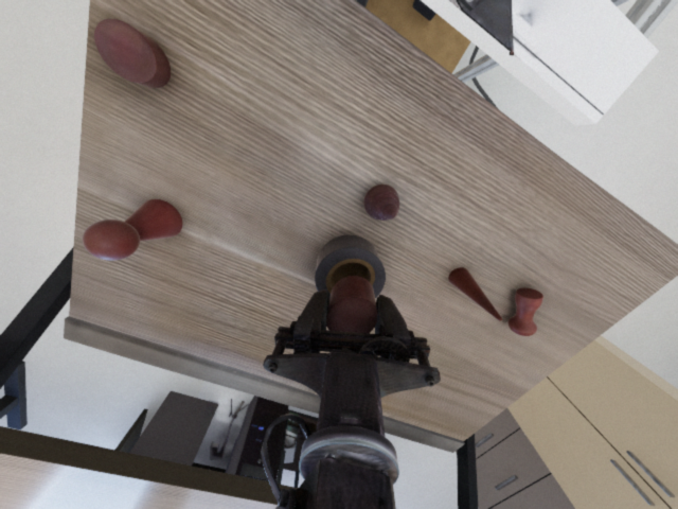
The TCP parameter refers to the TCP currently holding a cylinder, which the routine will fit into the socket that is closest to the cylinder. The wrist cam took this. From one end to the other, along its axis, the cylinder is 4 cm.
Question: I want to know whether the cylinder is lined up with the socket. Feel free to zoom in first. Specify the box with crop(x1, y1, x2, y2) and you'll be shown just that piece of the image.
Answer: crop(280, 230, 400, 350)
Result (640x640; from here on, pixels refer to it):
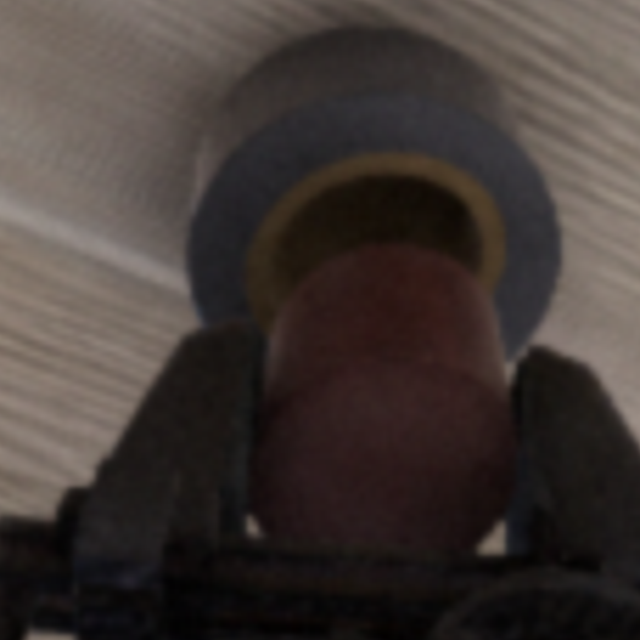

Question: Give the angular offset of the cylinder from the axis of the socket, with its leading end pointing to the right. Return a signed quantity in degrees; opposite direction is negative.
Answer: 4

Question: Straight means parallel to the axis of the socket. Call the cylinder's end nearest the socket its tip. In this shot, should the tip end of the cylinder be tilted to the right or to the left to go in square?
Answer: It should be tilted to the left.

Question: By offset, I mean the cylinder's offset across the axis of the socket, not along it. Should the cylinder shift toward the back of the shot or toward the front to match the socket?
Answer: Toward the front

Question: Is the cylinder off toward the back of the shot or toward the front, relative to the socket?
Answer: Toward the back

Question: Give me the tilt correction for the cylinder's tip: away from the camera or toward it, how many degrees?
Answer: Toward the camera, 8°

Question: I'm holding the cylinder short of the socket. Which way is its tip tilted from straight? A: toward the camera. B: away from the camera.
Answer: B

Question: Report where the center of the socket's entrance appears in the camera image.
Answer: [374, 267]

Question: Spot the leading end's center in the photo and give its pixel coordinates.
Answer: [382, 344]

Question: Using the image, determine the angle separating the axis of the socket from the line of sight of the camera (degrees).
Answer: 32°

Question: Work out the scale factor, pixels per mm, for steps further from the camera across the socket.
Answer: 4.6

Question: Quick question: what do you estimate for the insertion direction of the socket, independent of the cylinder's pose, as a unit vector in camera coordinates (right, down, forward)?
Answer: [-0.03, -0.42, 0.91]

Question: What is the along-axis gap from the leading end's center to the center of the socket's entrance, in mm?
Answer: 18.2 mm

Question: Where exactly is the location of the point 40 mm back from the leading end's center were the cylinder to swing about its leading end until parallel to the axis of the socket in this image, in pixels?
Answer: [404, 506]

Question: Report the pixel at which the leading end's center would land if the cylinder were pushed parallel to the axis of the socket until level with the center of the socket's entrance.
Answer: [375, 288]
